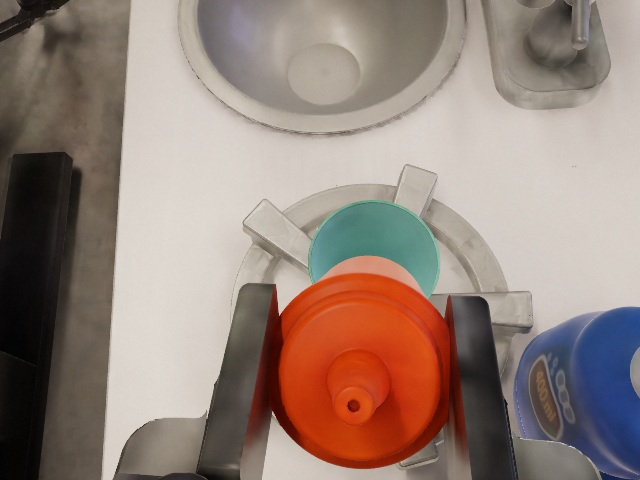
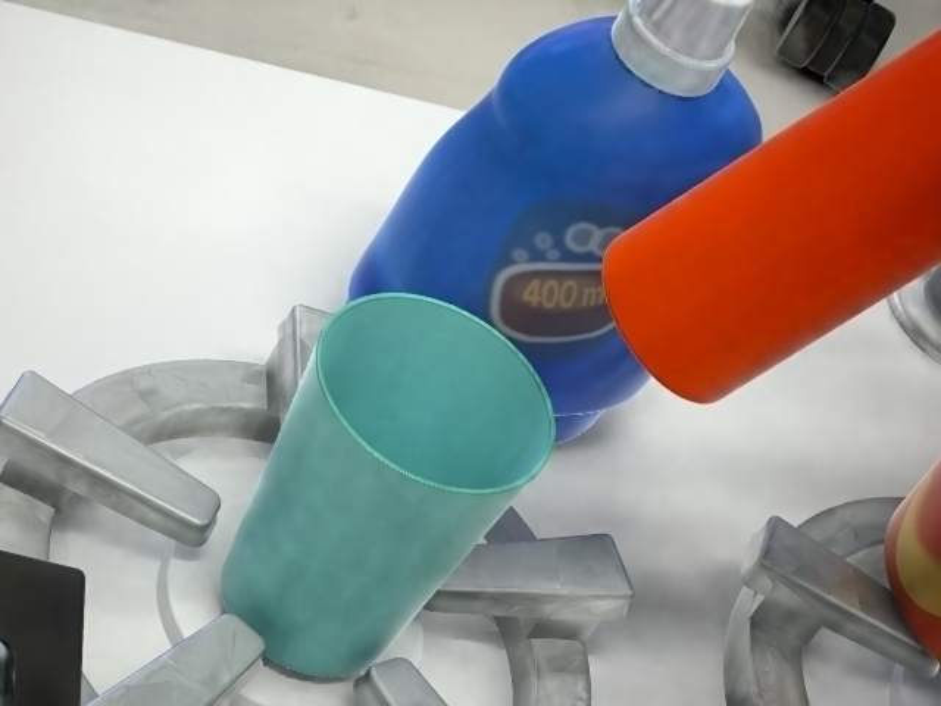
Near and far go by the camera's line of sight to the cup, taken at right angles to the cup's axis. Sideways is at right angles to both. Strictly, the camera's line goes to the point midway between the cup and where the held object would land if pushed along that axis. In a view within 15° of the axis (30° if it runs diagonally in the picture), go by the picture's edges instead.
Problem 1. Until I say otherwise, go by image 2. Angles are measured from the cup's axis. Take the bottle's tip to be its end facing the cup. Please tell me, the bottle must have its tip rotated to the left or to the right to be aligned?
To the right.
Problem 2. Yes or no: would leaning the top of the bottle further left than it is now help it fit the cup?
yes
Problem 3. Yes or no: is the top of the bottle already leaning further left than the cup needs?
no
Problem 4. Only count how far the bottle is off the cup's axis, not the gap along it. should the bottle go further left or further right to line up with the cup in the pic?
further left
